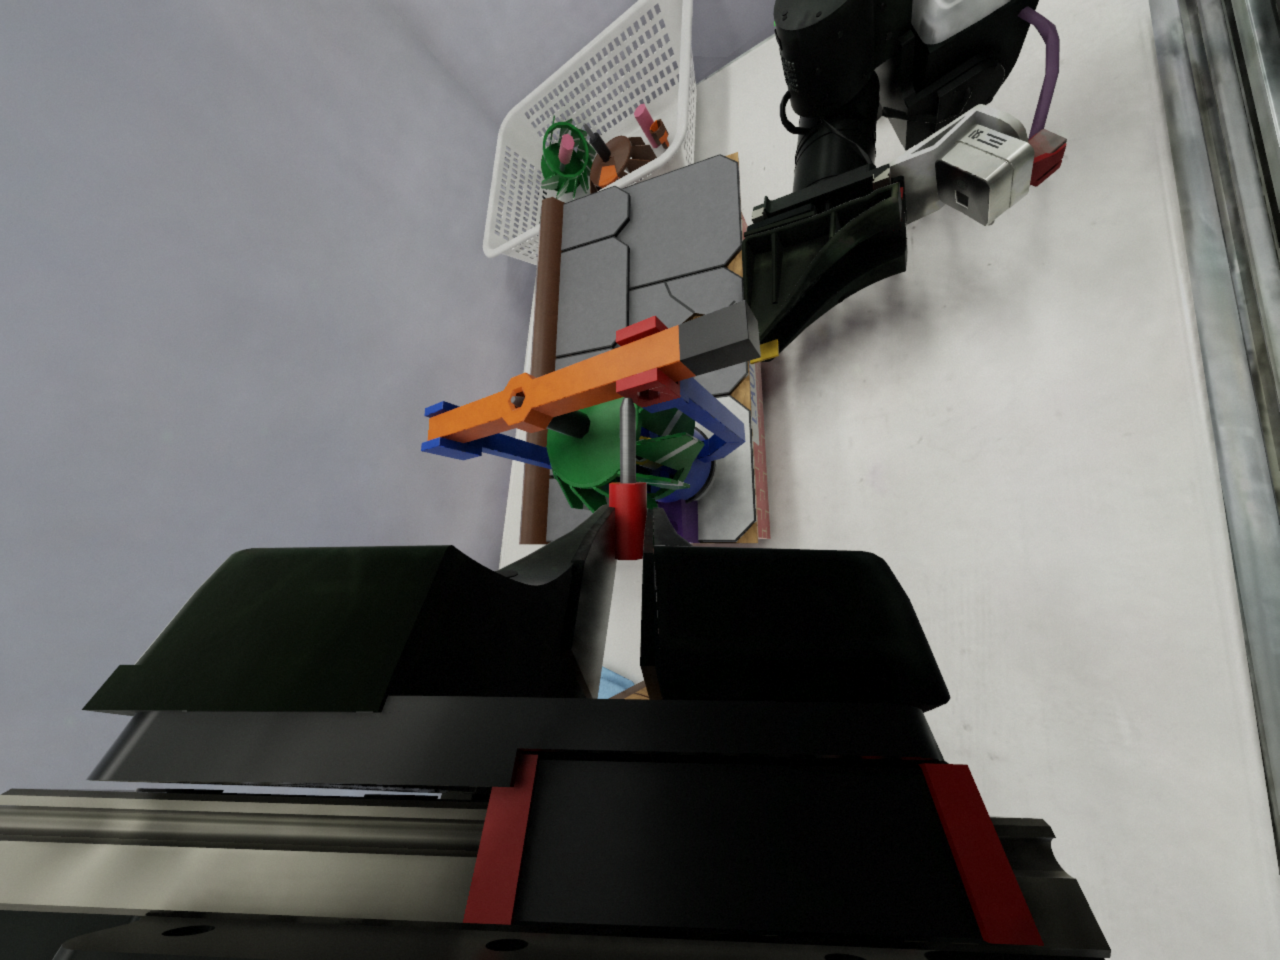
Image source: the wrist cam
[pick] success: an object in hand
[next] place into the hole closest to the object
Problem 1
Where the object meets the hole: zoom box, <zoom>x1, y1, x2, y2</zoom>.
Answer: <zoom>570, 380, 680, 490</zoom>
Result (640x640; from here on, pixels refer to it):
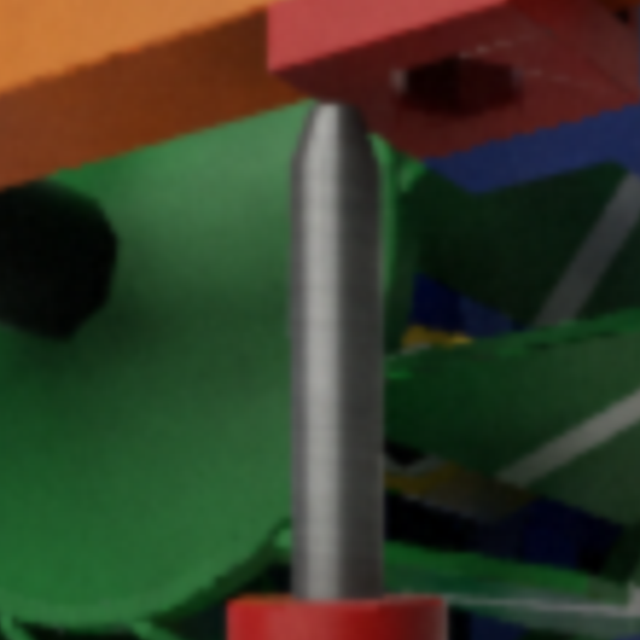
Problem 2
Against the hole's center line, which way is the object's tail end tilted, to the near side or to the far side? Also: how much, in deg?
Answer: 13 deg to the far side
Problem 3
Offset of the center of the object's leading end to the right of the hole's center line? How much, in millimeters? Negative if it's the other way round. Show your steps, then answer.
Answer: Leading end at [334, 105], hole at [457, 88]
Gap along the axis ≈ 1.5 mm
Pushed straight in, it lands at [334, 83]
Its miss has a component of 122.6 px left
Scale that way ≈ 15.35 px/mm
Offset = 122.6 / 15.35 = 8.0 mm
Final answer: -8.0
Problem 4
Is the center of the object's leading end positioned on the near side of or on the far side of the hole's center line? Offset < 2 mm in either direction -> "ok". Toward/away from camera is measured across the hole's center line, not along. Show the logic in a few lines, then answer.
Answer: Leading end at [334, 105], hole at [457, 88]
Gap along the axis ≈ 1.5 mm
Pushed straight in, it lands at [334, 83]
Its miss has a component of 7.0 px to the near side
Scale that way ≈ 6.37 px/mm
Offset = 7.0 / 6.37 = 1.1 mm
Final answer: ok
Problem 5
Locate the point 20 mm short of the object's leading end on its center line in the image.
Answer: [336, 414]
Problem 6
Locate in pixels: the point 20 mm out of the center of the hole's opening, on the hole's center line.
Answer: [464, 382]
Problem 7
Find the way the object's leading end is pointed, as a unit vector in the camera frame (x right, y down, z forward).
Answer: [-0.01, -1.00, -0.04]
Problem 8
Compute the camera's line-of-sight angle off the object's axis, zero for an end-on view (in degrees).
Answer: 80
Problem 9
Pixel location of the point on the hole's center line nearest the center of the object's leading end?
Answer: [457, 109]
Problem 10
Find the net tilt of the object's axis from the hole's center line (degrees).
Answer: 13
